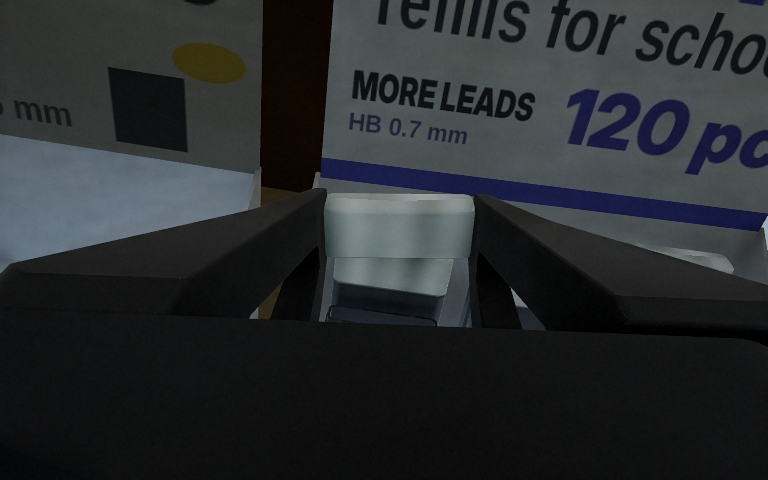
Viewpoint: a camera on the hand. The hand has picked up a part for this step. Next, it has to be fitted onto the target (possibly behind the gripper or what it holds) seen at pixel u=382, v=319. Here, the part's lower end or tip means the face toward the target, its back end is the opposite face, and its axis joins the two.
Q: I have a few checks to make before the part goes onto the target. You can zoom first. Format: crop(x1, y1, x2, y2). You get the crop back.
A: crop(180, 100, 560, 480)
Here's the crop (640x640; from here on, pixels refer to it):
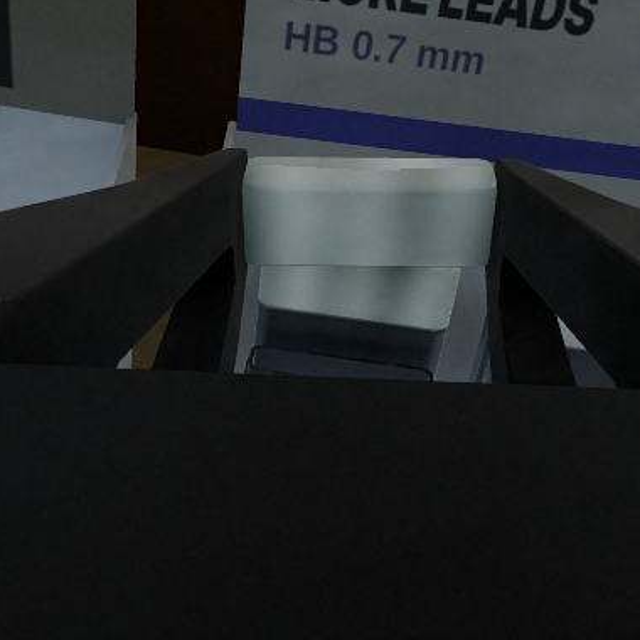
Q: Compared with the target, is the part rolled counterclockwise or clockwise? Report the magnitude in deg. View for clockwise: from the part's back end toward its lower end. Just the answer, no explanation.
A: Counterclockwise, 3.7 degrees
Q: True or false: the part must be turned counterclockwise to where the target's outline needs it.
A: False
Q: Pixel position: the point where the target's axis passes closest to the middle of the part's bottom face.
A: [372, 190]
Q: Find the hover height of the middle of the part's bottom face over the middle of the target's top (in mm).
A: 34.4 mm
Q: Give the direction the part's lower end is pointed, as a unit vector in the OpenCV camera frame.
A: [-0.01, 0.84, 0.54]
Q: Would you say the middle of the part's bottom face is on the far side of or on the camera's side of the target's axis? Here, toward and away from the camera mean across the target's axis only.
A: Camera's side
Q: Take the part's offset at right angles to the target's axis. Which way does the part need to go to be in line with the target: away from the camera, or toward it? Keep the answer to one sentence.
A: It needs to go away from the camera.
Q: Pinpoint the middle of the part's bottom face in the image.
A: [366, 250]
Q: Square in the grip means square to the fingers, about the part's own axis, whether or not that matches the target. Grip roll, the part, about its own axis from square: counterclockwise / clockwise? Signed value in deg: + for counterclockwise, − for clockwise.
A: 2.2
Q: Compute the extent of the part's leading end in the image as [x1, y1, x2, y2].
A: [242, 232, 492, 269]
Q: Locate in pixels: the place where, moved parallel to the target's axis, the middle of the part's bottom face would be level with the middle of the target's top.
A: [333, 436]
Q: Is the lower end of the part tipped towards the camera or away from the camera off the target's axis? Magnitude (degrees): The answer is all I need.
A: Towards, 0.3 degrees
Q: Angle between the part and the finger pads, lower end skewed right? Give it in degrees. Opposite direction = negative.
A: 0.6
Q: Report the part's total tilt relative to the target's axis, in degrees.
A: 7.2 degrees
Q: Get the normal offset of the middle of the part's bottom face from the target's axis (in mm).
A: 15.4 mm
